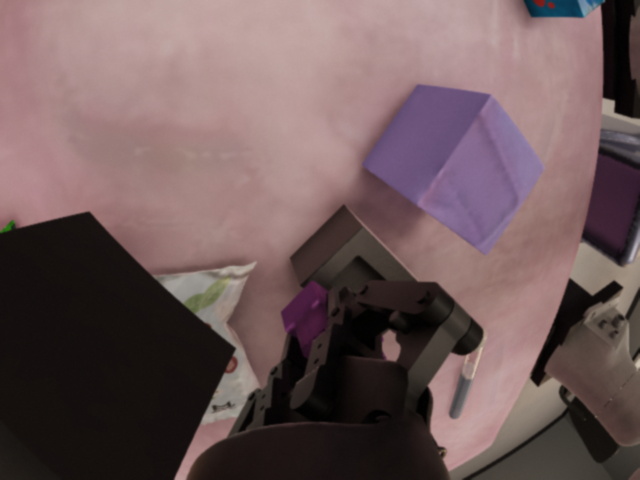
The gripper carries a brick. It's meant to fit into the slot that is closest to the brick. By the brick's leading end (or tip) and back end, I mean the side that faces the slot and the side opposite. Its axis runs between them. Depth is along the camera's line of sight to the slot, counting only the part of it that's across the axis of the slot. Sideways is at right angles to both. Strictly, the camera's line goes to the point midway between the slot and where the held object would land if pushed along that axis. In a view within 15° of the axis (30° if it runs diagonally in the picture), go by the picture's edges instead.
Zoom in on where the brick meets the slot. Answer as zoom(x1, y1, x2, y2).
zoom(210, 170, 520, 480)
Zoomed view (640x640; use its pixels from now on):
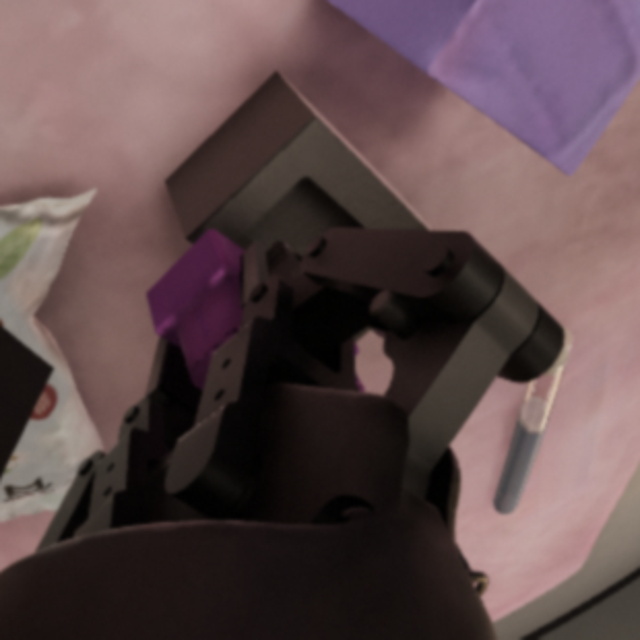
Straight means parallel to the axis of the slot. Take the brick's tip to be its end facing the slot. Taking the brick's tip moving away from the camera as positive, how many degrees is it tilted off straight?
3°
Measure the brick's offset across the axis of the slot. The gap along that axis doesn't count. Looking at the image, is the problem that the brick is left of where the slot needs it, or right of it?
It's left of it.
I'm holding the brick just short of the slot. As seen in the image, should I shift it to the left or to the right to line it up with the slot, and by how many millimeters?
To the right, 30.3 mm
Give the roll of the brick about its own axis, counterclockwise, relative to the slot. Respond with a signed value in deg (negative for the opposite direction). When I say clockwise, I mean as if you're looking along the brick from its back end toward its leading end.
2
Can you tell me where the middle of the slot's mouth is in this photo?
(328, 258)
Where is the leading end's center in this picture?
(248, 307)
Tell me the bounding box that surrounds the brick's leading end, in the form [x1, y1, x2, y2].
[143, 226, 341, 373]
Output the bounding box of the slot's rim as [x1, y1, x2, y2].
[231, 174, 410, 325]
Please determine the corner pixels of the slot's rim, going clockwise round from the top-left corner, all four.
(231, 244), (305, 174), (410, 269), (346, 325)
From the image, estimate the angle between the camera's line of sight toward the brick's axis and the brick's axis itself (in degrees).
42°
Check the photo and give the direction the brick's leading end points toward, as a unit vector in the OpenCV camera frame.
[-0.24, -0.41, 0.88]
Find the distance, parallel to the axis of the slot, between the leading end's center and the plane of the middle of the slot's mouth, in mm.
6.3 mm
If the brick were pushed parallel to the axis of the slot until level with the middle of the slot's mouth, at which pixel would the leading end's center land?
(243, 295)
